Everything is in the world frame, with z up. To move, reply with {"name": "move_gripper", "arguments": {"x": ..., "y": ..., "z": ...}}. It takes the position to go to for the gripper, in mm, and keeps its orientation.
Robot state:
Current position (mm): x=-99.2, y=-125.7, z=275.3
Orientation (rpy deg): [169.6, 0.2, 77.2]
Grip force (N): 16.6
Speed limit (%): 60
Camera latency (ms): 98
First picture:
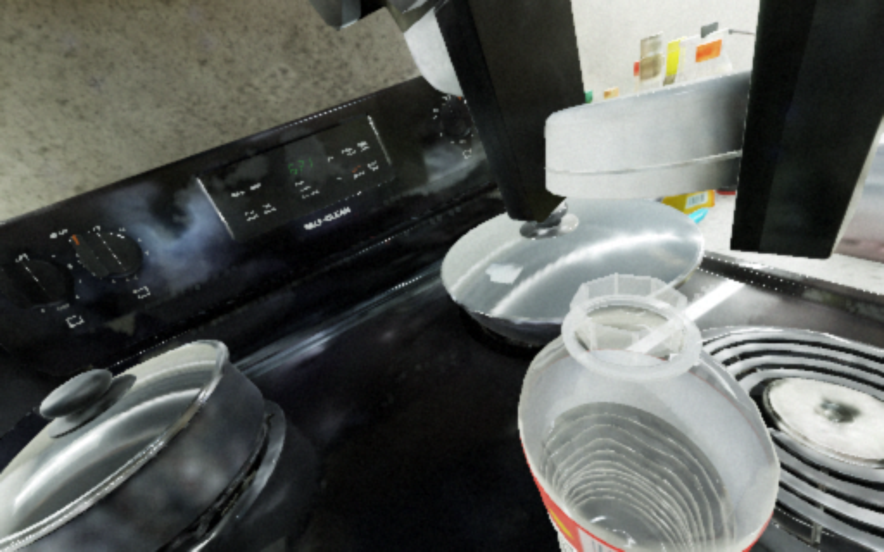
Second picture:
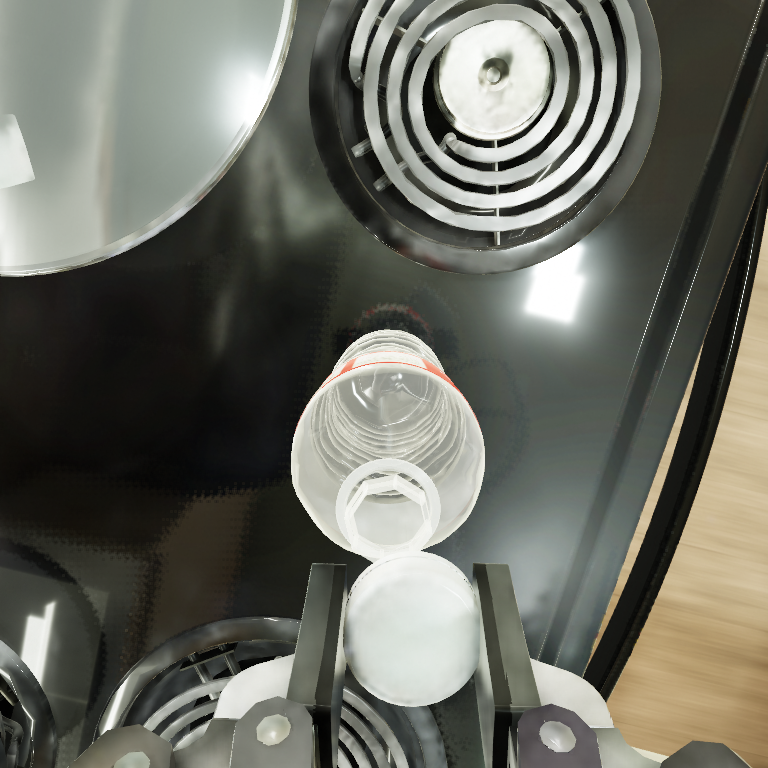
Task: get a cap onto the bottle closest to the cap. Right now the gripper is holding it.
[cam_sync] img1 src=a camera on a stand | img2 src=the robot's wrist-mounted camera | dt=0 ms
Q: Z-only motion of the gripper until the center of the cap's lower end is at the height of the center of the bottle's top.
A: {"name": "move_gripper", "arguments": {"x": -99.2, "y": -125.7, "z": 243.8}}
